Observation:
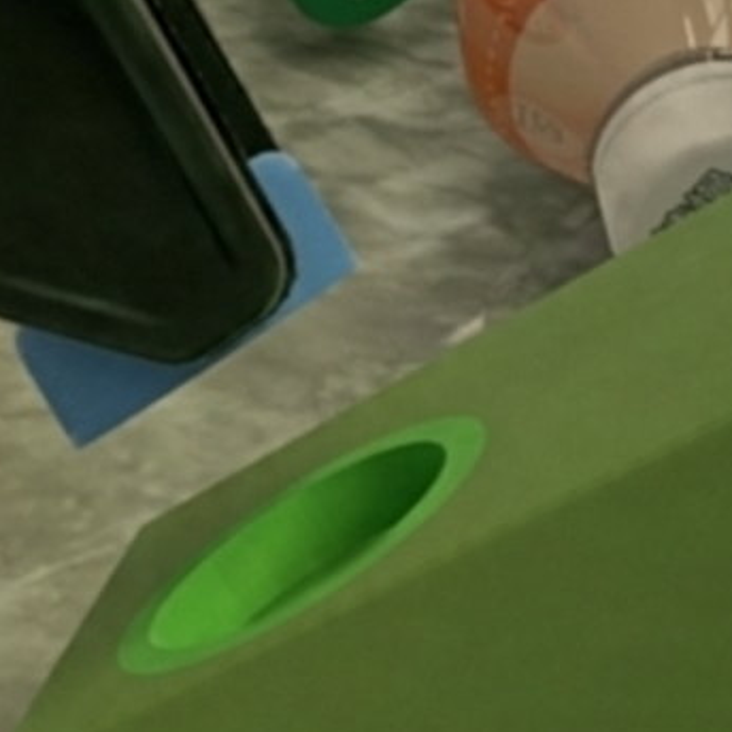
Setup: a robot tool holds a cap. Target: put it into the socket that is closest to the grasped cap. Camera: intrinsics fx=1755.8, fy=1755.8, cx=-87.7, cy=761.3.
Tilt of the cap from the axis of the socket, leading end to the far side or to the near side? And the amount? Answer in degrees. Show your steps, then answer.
If it were straight, the cap would be seen about 81° from end-on
It's seen about 89° from end-on
Its rear end leans 89 - 81 = 8° to the far side, so its leading end points to the near side
So: Near side, 8 degrees
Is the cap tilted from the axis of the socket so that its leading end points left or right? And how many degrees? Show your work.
Leading end at (214, 359)
10 mm back along its center line: (161, 274)
If it were straight, that would be at (159, 276)
The difference has a component of 3.0 px right
At about 10.36 px/mm, that's 3.0 / 10.36 = 0.3 mm
Its rear end leans asin(0.3 / 10) = 2° that way, so its leading end points left
So: Left, 2 degrees
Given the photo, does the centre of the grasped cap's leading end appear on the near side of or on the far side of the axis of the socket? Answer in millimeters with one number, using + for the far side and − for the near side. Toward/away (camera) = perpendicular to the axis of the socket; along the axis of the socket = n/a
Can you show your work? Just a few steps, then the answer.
Leading end at (214, 359), socket at (292, 543)
Gap along the axis ≈ 18.7 mm
Pushed straight in, it lands at (313, 509)
Its miss has a component of 17.1 px to the far side
Scale that way ≈ 2.5 px/mm
Offset = 17.1 / 2.5 = 6.8 mm
So: 6.8
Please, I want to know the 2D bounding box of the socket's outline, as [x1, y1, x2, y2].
[149, 441, 446, 648]
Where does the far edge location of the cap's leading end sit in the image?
(210, 357)
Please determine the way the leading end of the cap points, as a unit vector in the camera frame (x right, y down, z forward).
[0.55, 0.83, 0.12]
